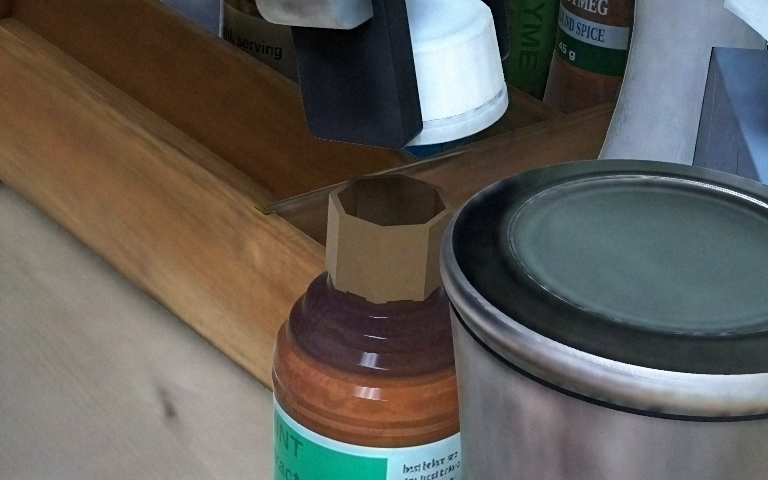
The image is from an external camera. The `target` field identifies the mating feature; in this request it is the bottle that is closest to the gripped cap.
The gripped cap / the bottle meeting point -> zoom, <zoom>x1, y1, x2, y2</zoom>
<zoom>140, 0, 560, 420</zoom>
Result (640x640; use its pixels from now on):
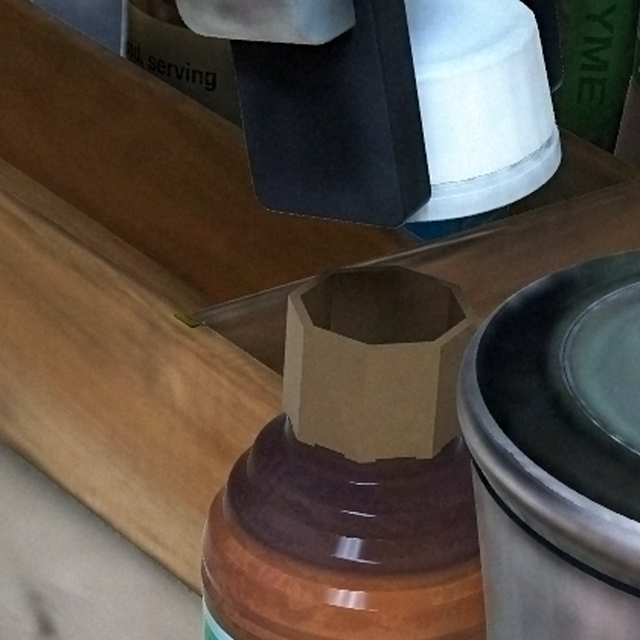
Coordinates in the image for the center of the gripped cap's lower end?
(442, 168)
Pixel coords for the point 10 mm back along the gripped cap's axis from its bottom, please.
(432, 95)
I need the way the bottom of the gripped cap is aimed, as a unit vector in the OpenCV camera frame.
[0.13, 0.87, 0.47]
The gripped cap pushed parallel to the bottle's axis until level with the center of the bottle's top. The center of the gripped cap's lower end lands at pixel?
(429, 320)
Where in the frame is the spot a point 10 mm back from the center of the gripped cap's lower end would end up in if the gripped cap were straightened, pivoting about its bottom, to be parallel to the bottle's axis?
(448, 95)
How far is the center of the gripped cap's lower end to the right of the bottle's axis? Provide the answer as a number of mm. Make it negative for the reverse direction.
6.1
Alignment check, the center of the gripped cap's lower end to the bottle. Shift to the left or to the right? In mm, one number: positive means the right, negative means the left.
-6.1
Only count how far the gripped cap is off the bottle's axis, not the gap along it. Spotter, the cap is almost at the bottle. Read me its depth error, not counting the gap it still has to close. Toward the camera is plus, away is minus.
+2.8 mm
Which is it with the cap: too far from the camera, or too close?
Too close to the camera, 2.8 mm.
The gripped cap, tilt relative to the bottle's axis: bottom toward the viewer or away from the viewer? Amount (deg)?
1° away
